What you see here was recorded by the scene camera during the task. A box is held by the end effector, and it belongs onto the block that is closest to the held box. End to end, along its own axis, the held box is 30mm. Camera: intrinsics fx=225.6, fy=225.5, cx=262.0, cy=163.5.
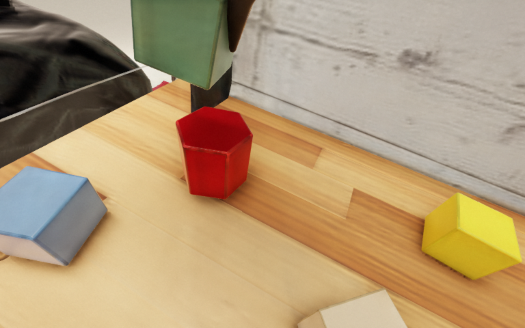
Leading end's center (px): (188, 64)
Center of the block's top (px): (214, 127)
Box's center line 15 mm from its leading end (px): (191, 25)
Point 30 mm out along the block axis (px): (214, 73)
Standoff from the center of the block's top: 33.7 mm
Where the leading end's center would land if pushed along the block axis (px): (193, 129)
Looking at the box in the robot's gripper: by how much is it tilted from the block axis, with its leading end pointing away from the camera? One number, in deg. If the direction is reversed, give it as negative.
0
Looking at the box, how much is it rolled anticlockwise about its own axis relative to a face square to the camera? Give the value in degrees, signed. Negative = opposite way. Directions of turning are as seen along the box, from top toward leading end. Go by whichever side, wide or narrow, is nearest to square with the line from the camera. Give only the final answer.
-22
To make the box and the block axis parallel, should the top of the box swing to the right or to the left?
Left
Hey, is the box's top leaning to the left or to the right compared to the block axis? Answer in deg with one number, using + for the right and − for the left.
10
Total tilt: 10 degrees
